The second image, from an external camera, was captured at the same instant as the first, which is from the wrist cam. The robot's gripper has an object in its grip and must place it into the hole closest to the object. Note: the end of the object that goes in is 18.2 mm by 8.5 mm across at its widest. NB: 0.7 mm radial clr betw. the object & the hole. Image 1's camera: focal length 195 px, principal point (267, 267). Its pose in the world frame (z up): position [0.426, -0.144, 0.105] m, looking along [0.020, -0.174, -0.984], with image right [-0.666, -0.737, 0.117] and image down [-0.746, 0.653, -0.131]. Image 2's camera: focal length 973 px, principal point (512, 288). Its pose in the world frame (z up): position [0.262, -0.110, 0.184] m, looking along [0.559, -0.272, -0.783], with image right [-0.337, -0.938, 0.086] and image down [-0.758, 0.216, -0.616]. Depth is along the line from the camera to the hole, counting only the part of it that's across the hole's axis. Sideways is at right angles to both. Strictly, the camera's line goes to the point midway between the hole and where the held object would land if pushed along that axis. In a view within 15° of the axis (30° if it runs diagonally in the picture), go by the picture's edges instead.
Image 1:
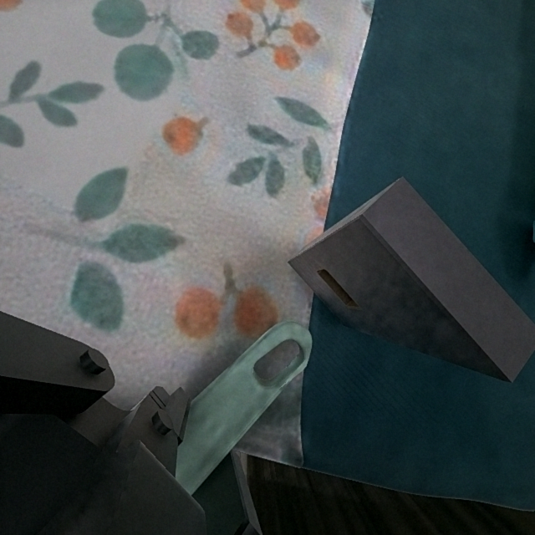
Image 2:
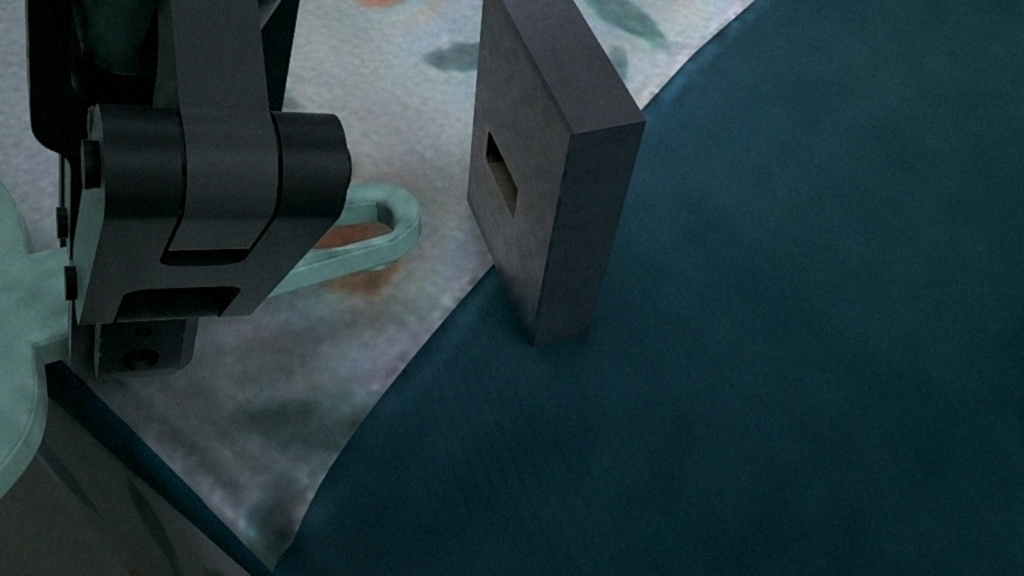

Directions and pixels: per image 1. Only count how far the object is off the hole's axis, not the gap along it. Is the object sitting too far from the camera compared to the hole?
Yes
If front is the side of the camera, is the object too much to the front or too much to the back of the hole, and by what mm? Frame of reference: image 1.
Too much to the back, 5 mm.
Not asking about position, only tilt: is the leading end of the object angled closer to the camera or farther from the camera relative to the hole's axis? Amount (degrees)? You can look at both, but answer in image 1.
Closer, 2°
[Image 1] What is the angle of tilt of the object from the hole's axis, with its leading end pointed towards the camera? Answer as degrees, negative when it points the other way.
2
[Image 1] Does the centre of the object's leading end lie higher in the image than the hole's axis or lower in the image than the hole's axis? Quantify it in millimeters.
Lower, 2 mm
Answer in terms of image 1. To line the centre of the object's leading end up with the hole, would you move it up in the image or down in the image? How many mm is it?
Up, 2 mm
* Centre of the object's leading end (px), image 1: (305, 327)
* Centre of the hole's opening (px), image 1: (336, 288)
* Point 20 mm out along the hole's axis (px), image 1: (301, 322)
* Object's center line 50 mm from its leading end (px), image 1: (209, 423)
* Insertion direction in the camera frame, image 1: [0.74, -0.65, 0.17]
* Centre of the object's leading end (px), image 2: (419, 212)
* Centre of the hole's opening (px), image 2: (501, 173)
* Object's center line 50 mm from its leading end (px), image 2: (185, 266)
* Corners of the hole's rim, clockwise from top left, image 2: (488, 127), (518, 189), (513, 220), (485, 158)
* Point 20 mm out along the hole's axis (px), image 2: (414, 190)
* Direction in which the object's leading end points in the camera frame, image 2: [0.94, -0.24, 0.26]
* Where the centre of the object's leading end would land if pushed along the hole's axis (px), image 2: (504, 195)
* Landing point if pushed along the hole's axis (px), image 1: (337, 294)
